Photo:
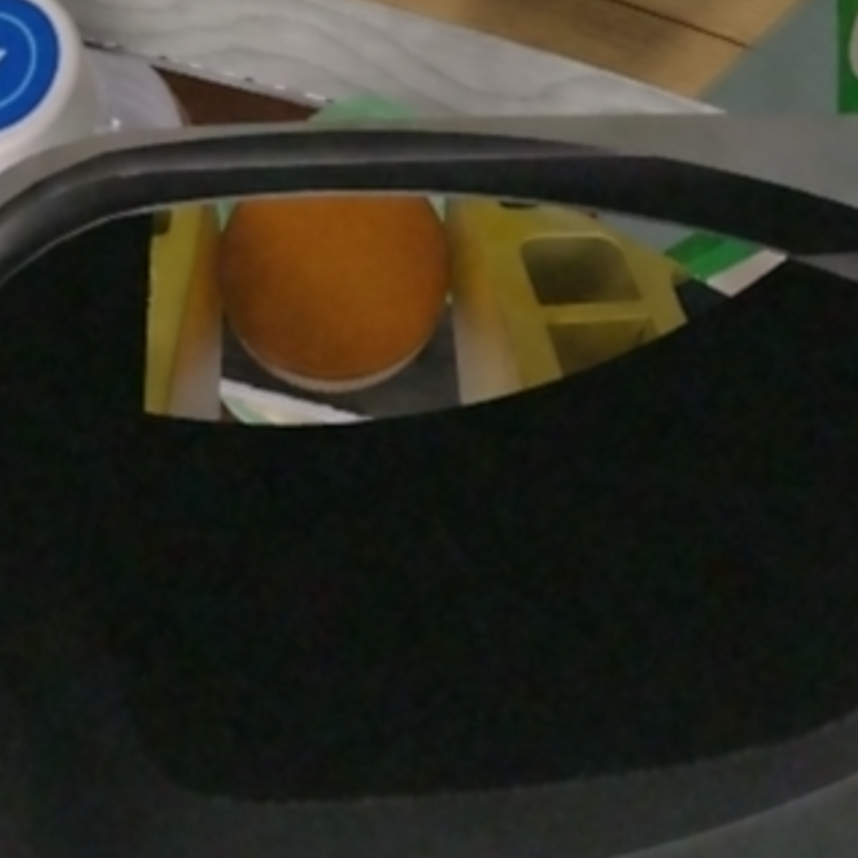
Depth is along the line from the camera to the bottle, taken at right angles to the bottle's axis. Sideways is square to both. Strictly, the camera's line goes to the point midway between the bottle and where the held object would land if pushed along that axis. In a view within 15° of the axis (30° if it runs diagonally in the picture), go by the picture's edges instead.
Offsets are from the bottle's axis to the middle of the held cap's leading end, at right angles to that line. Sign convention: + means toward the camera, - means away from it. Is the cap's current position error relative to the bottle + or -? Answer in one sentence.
The error is +.
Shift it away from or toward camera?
Away
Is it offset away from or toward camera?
Toward
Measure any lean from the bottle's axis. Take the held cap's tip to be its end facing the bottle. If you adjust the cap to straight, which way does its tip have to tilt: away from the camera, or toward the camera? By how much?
Toward the camera, 4.2 degrees
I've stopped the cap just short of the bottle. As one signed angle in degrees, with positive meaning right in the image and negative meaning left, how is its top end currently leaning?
-4.4°
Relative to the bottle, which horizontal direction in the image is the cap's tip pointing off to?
Right
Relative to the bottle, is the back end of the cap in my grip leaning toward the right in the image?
No
